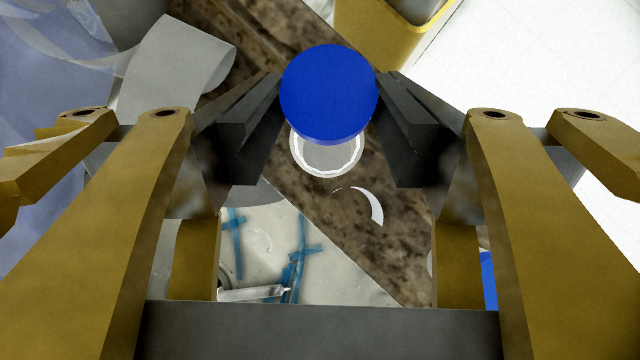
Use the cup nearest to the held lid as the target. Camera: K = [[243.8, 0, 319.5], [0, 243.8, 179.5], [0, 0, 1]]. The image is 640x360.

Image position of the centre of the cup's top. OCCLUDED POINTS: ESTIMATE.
(326, 140)

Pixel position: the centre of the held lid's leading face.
(328, 100)

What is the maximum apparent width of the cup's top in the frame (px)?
67 px

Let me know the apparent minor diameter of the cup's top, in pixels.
66 px

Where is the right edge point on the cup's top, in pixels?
(360, 140)

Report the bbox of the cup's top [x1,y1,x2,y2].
[294, 107, 359, 173]

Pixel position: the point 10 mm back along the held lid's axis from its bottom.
(328, 91)

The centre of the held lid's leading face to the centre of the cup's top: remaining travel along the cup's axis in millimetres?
Can't tell exactly when looking along the axis: roughly 16 to 32 mm. A side view would help.

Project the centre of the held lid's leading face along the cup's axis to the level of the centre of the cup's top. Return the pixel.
(327, 113)

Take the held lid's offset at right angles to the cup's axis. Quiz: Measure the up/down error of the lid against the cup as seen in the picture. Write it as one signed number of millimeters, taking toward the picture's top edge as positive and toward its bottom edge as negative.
+16.2 mm

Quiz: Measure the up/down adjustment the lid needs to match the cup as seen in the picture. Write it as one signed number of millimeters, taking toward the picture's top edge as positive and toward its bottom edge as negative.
-16.2 mm

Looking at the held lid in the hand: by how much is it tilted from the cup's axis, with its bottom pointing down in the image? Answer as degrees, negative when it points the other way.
4

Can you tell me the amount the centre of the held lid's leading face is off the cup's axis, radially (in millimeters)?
16.2 mm
